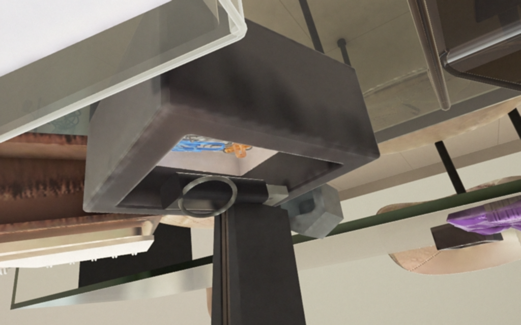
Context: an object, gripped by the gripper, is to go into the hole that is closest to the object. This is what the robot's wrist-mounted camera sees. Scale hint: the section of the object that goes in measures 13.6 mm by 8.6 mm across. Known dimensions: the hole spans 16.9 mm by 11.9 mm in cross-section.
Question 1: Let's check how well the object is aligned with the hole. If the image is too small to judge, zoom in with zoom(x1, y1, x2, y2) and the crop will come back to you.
zoom(150, 100, 360, 310)
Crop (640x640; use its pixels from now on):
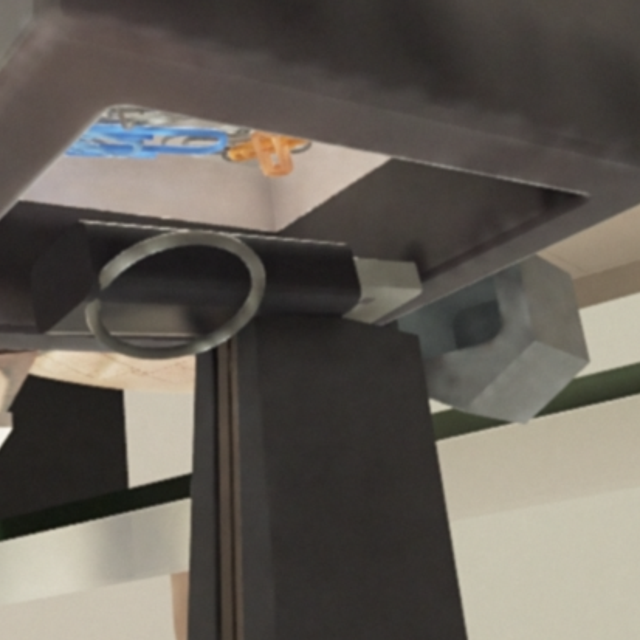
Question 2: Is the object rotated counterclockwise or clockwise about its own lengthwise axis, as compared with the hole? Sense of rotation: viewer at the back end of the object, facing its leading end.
counterclockwise
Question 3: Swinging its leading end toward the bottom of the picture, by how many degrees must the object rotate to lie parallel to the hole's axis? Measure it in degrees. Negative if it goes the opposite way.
13
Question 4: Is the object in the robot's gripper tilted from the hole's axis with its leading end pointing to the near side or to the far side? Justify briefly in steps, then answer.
Leading end at (389, 294)
30 mm back along its center line: (197, 285)
If it were straight, that would be at (257, 245)
The difference has a component of 51.5 px to the far side
At about 6.89 px/mm, that's 51.5 / 6.89 = 7.5 mm
Its back end leans asin(7.5 / 30) = 14° that way, so its leading end points to the near side
Final answer: near side
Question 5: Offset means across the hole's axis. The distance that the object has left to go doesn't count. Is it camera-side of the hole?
Yes.
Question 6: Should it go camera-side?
No.
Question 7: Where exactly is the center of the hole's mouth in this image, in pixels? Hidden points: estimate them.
(446, 313)
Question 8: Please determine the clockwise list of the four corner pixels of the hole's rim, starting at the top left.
(392, 290), (490, 261), (505, 338), (404, 364)
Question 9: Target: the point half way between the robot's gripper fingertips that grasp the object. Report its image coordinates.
(310, 340)
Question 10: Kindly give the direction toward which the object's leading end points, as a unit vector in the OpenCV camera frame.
[0.76, 0.10, 0.64]
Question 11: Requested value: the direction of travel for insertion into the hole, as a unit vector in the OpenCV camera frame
[0.52, 0.26, 0.81]
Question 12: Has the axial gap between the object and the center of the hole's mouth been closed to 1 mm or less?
no
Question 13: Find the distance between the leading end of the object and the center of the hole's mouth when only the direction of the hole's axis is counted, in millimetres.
22.4 mm
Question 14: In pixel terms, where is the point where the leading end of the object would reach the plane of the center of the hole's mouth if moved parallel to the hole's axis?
(460, 320)
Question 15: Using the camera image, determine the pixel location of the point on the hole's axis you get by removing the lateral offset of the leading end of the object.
(374, 286)
